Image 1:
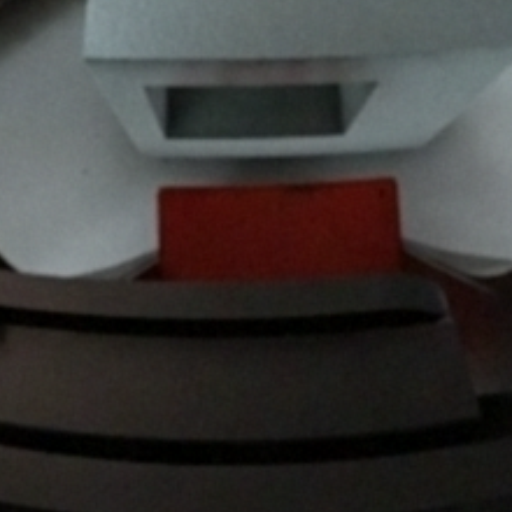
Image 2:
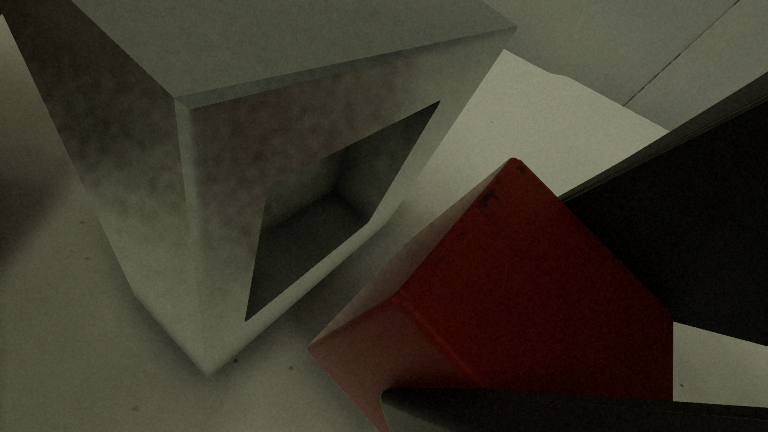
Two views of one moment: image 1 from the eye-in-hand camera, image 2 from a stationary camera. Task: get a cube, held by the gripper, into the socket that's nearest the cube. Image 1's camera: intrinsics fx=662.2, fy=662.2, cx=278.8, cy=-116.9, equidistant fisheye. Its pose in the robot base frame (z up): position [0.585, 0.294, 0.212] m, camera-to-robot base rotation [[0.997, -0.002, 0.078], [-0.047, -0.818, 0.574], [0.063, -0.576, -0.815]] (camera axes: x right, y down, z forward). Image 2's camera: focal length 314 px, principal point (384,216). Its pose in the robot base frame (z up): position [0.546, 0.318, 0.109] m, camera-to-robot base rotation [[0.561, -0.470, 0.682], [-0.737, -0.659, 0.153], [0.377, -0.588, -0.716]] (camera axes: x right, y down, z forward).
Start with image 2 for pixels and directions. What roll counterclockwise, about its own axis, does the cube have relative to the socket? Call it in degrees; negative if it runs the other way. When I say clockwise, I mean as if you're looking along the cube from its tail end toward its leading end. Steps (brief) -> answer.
Across its leading end, its midline runs from (334,331) to (451,205)
Matched to the socket, that would run from (337,329) to (448,208)
So it's rolled about 4° counterclockwise
So: 4
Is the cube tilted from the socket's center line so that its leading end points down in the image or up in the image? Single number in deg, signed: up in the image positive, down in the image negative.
5
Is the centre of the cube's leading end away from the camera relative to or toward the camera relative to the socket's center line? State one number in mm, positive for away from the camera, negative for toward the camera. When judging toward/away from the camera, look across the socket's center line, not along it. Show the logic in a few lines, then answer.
Image 2: leading end at (405,255), socket at (342,212)
Image 1: leading end at (277,186), socket at (258,116)
Let g be the gap along the axis, d the offset away from image 2's camera, and s the offset downward in image 2
s ≈ -2.7 mm
In image 2 it looks 18.1 mm out along the axis: 0.97 g + 0.26 d = 18.1
In image 1 it looks 3.9 mm across the axis (right is positive): 0.61 d - 0.79 s = 3.9
Solving: g = 17.9 mm, d = 2.9 mm
So: 2.9
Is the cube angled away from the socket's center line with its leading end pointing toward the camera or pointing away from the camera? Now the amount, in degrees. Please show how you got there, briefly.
Leading end at (405,255)
30 mm back along its center line: (492,347)
If it were straight, that would be at (503,344)
The difference has a component of 5.3 px away from the camera
At about 1.66 px/mm, that's 5.3 / 1.66 = 3.2 mm
Its tail end leans asin(3.2 / 30) = 6° that way, so its leading end points toward the camera
So: toward, 6°
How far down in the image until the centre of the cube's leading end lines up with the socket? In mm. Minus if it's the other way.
2.7
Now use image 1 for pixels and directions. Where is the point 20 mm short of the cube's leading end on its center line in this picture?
(281,266)
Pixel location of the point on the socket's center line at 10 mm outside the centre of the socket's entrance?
(259,154)
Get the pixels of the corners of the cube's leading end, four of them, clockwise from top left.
(155,185), (398,175), (367,182), (187,190)
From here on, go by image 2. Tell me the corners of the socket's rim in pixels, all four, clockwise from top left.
(268,185), (442,99), (368,222), (244,323)
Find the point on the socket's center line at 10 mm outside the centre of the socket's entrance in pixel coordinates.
(372,240)
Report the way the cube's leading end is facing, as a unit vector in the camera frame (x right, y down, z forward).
[-0.68, -0.73, 0.05]
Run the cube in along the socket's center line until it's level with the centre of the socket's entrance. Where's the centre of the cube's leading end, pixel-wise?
(351,206)
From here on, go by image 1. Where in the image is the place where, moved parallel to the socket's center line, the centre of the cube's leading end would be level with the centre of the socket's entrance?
(273,116)
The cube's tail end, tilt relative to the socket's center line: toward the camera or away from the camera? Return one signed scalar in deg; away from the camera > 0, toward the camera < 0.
8
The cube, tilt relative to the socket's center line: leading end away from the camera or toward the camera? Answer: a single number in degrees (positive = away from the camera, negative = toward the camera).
-8
